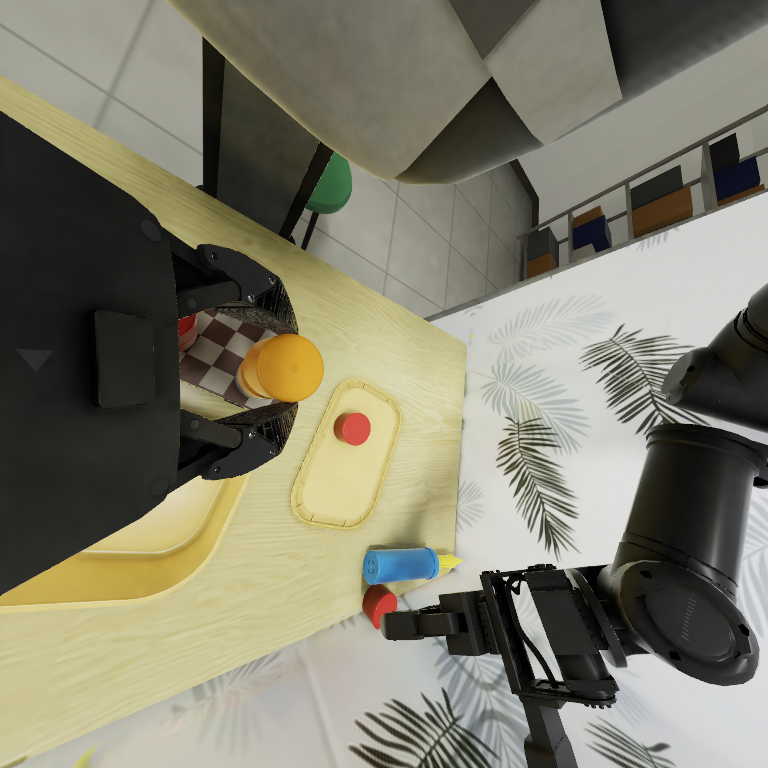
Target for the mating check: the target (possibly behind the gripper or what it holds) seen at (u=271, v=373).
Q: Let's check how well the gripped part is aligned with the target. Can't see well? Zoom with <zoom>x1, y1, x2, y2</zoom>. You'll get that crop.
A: <zoom>200, 300, 330, 430</zoom>
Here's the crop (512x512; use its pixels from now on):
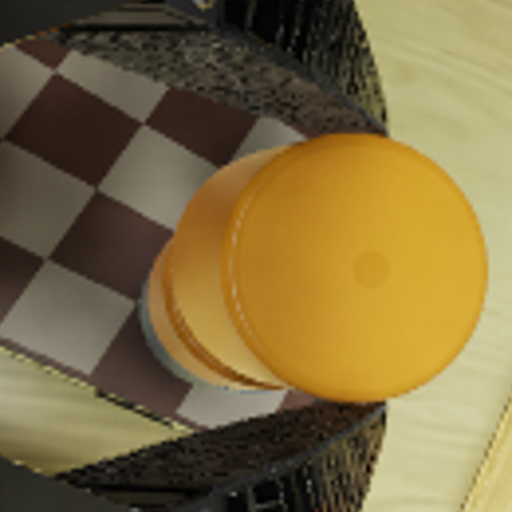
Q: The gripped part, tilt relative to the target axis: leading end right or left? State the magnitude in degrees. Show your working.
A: Leading end at (302, 268)
30 mm back along its center line: (357, 269)
If it were straight, that would be at (339, 251)
The difference has a component of 18.7 px right
At about 5.11 px/mm, that's 18.7 / 5.11 = 3.7 mm
Its rear end leans asin(3.7 / 30) = 7° that way, so its leading end points left
So: 7° left
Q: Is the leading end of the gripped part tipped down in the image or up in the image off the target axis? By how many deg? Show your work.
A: Leading end at (302, 268)
30 mm back along its center line: (357, 269)
If it were straight, that would be at (339, 251)
The difference has a component of 15.9 px down in the image
At about 4.85 px/mm, that's 15.9 / 4.85 = 3.3 mm
Its rear end leans asin(3.3 / 30) = 6° that way, so its leading end points up in the image
So: 6° up
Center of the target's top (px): (283, 287)
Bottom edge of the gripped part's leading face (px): (293, 385)
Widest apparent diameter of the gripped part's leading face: 246 px
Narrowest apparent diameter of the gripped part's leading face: 234 px
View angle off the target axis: 14°
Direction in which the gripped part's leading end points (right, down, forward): [-0.70, -0.06, 0.71]
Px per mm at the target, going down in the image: 3.8
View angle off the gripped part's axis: 20°
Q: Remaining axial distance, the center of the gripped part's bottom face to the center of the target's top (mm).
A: Unclear from nearly end-on: about 32 to 60 mm. A look from the side would settle it.
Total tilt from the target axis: 9°
